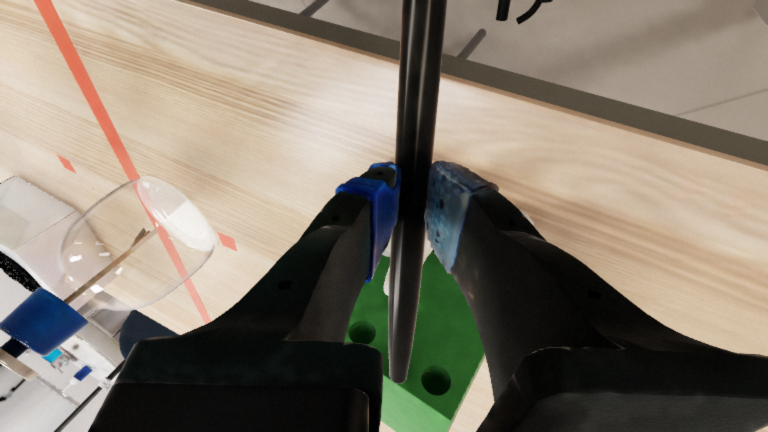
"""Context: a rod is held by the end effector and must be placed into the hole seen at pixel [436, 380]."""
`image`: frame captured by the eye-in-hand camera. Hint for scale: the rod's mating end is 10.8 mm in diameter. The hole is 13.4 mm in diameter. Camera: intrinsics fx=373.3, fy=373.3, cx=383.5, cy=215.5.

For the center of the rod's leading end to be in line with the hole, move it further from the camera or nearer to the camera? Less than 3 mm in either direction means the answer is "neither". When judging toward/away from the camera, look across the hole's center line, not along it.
further
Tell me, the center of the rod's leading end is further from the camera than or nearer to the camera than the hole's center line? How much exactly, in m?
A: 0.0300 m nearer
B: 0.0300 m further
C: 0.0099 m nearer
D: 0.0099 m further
C
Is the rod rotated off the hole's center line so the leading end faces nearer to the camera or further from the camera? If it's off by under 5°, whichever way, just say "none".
nearer
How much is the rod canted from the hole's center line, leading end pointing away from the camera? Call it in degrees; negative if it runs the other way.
-18
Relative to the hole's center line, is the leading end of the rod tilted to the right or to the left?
right
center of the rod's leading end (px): x=398, y=379
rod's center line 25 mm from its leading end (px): x=401, y=332
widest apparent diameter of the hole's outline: 31 px
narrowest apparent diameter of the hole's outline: 28 px
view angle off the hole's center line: 24°
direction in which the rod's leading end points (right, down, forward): [-0.03, 0.90, 0.43]
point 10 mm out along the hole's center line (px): x=438, y=370
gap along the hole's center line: 0.0143 m
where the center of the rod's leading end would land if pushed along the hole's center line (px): x=396, y=392
